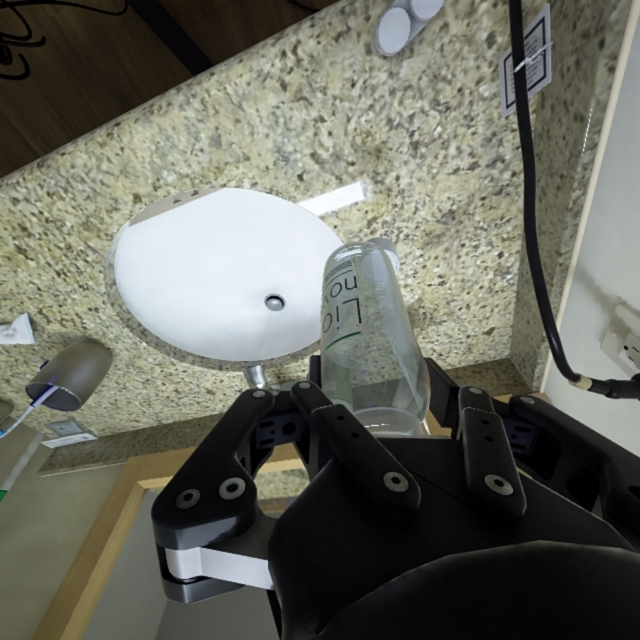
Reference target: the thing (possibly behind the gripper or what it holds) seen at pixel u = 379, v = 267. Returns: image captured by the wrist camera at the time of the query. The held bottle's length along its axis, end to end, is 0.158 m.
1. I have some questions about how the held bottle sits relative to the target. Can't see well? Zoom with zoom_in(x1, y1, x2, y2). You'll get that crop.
zoom_in(240, 190, 420, 370)
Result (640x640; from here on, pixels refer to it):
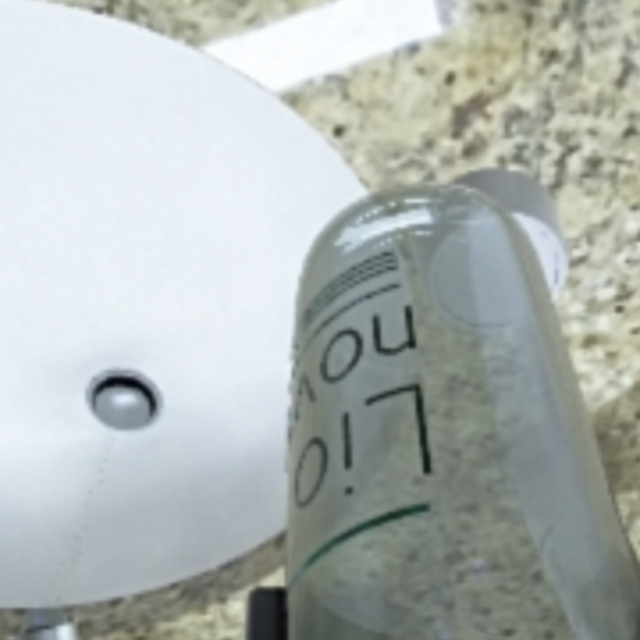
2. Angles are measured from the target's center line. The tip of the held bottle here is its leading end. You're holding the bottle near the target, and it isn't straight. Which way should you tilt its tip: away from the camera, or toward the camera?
away
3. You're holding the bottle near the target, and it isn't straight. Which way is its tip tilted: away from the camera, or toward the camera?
toward
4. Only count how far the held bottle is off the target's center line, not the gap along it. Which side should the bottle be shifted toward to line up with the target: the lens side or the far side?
the far side
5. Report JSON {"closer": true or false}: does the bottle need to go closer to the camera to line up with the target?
{"closer": false}
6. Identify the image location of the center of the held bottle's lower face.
[416, 284]
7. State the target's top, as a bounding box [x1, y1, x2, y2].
[426, 210, 568, 335]
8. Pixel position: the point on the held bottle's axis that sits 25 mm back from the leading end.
[425, 352]
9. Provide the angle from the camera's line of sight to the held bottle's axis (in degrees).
36
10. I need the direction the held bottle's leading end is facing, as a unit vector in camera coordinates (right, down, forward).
[0.02, -0.71, 0.71]
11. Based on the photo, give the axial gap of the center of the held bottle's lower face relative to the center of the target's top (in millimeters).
4.9
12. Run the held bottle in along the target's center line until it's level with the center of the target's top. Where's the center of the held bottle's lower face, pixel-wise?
[414, 274]
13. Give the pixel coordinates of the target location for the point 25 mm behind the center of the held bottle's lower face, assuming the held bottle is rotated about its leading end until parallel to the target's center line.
[426, 343]
